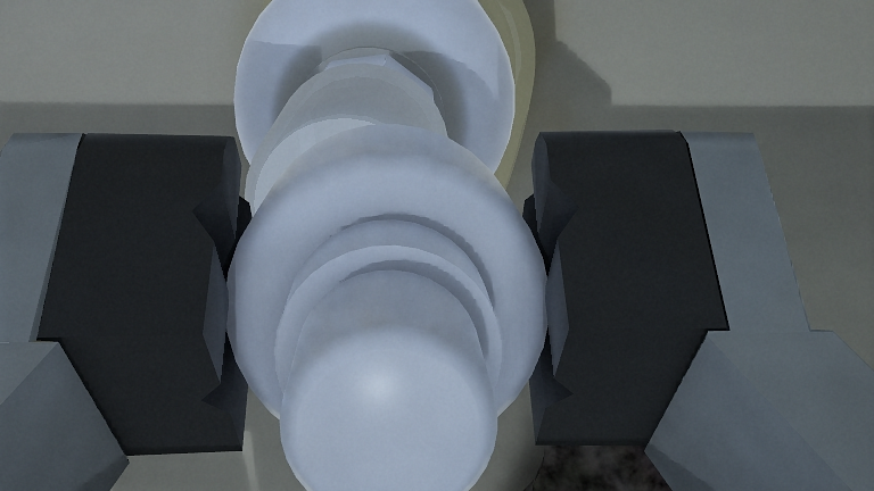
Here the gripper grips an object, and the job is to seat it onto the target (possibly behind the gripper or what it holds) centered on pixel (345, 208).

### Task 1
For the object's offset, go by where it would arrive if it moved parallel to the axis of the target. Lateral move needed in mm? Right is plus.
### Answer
-4 mm
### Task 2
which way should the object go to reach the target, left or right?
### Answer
left
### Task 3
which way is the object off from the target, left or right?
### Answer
right
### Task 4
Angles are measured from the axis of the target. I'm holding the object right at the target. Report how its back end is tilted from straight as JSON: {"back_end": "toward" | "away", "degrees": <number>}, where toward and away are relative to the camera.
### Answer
{"back_end": "toward", "degrees": 4.8}
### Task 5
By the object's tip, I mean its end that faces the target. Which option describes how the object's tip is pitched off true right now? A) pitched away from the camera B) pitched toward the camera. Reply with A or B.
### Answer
A
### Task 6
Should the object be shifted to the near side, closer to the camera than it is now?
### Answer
Yes
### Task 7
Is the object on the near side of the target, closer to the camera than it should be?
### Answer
No
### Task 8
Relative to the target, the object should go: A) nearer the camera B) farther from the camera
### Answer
A
